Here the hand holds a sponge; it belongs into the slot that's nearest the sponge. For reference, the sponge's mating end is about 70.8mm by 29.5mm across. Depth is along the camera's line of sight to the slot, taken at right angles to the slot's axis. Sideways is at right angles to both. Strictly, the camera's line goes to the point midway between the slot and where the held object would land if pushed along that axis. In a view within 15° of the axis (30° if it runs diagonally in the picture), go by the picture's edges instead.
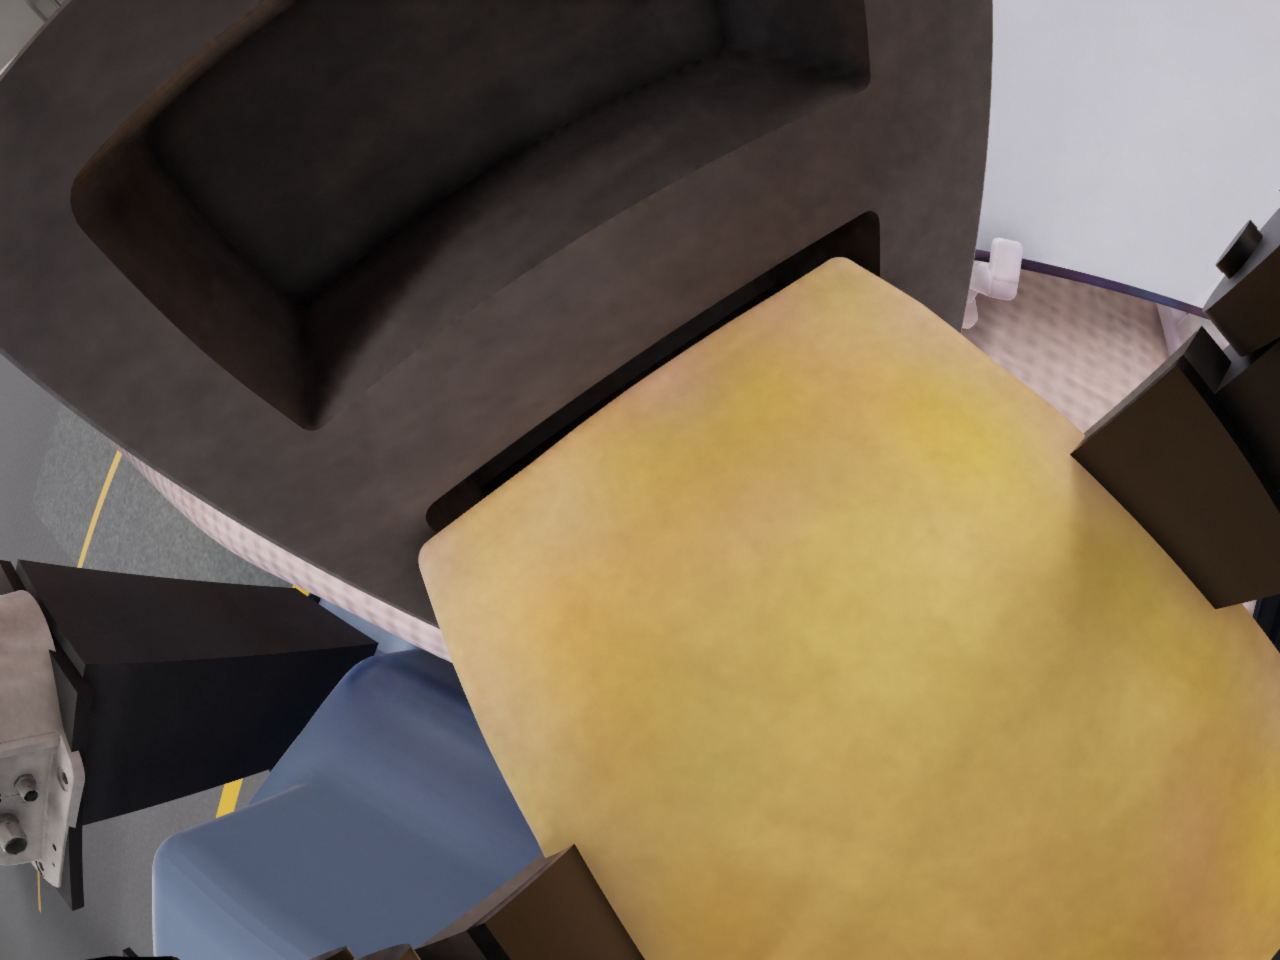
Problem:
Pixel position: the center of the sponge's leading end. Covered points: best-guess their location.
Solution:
(660, 442)
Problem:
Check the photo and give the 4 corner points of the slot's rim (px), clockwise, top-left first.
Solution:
(412, 517), (879, 202), (877, 355), (536, 602)
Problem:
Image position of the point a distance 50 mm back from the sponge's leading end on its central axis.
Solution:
(898, 740)
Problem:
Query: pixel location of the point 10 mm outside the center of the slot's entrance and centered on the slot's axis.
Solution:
(737, 461)
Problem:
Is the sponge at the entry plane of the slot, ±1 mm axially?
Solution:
yes
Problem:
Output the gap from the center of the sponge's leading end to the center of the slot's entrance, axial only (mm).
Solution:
0.4 mm
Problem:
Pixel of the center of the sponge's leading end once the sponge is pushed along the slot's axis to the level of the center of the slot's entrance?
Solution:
(658, 441)
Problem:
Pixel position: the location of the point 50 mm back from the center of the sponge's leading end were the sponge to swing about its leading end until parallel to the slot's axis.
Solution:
(899, 738)
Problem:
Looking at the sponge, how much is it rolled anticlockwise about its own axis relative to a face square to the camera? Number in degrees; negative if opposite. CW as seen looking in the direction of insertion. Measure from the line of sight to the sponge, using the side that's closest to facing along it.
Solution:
-7
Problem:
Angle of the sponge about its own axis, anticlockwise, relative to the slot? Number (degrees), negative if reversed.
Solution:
+1
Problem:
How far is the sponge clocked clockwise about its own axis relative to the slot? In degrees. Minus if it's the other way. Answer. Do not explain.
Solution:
-1
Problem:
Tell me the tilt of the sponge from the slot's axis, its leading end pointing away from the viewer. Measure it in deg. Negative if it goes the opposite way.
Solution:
+1
